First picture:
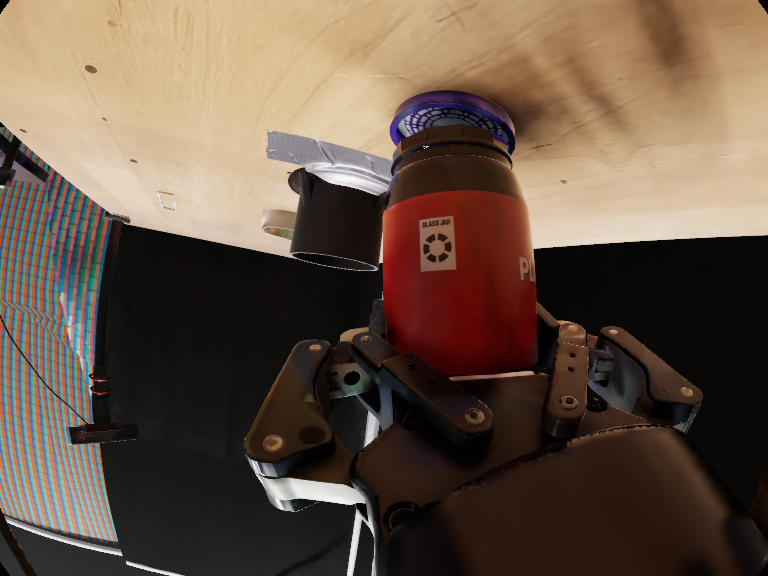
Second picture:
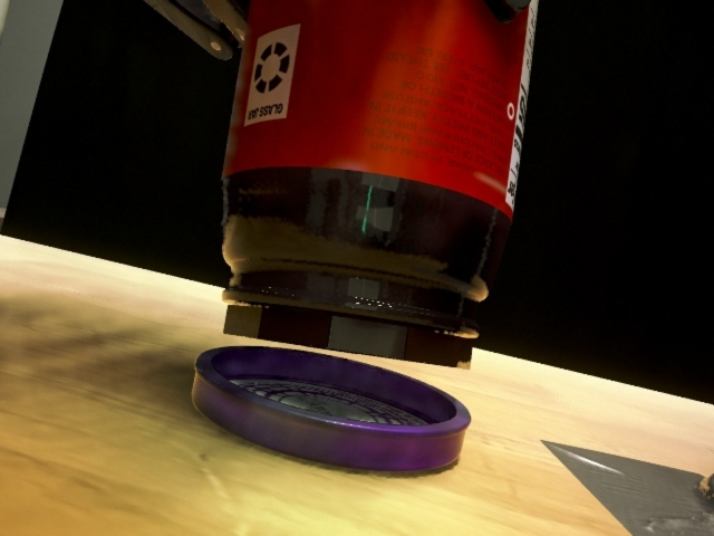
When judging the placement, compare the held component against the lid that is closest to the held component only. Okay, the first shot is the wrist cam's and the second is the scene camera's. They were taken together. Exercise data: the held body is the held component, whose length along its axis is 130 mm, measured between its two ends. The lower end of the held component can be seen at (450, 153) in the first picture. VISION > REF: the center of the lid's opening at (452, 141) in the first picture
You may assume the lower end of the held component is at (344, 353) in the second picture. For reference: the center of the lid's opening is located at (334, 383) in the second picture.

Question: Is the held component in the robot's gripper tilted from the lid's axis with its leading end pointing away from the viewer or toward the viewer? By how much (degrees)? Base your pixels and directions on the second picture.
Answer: toward, 9°
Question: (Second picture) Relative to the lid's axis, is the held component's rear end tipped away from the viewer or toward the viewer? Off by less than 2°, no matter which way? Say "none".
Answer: away
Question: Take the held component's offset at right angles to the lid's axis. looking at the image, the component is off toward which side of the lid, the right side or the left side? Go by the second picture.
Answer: the right side
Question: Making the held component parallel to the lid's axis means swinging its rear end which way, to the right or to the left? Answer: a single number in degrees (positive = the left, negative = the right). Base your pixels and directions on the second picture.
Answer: -4
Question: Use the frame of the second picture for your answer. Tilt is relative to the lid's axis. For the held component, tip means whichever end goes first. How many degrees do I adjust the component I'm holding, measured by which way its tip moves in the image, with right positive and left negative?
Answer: -4°
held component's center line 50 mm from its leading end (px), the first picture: (457, 246)
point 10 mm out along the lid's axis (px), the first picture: (450, 157)
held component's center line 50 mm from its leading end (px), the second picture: (373, 155)
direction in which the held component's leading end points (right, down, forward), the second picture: [-0.14, 0.98, -0.12]
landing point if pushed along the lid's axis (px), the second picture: (338, 383)
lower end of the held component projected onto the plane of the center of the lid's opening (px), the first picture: (451, 141)
